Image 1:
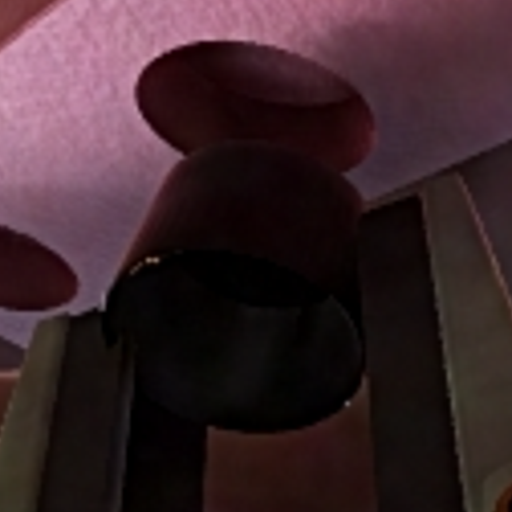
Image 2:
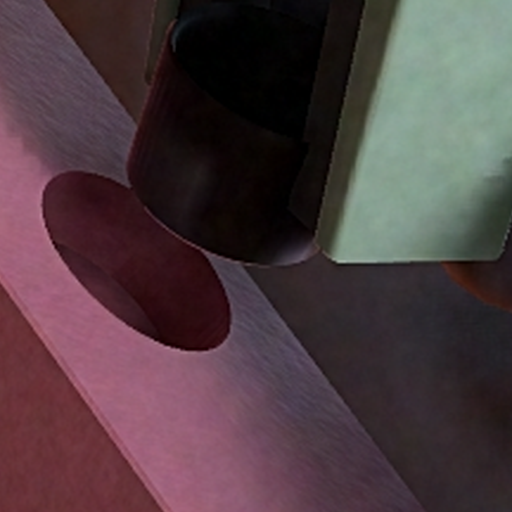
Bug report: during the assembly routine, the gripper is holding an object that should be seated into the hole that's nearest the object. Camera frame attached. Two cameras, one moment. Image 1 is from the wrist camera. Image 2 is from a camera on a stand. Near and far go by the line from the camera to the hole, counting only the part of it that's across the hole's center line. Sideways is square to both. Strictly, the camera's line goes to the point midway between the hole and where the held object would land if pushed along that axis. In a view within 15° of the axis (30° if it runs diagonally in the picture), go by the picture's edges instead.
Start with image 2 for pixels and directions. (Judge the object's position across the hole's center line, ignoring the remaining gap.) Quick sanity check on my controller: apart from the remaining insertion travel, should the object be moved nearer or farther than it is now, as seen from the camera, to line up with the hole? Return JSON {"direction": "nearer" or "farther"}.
{"direction": "nearer"}

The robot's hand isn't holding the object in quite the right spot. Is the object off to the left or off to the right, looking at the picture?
It's off to the right.

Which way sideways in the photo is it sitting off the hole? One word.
right

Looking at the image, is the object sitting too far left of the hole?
No

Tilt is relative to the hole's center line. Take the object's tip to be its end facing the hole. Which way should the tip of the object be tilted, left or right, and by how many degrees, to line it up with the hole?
Left, 16 degrees

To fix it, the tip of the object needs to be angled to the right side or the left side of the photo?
It needs to be angled to the left side.

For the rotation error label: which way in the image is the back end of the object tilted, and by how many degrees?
Left, 16°
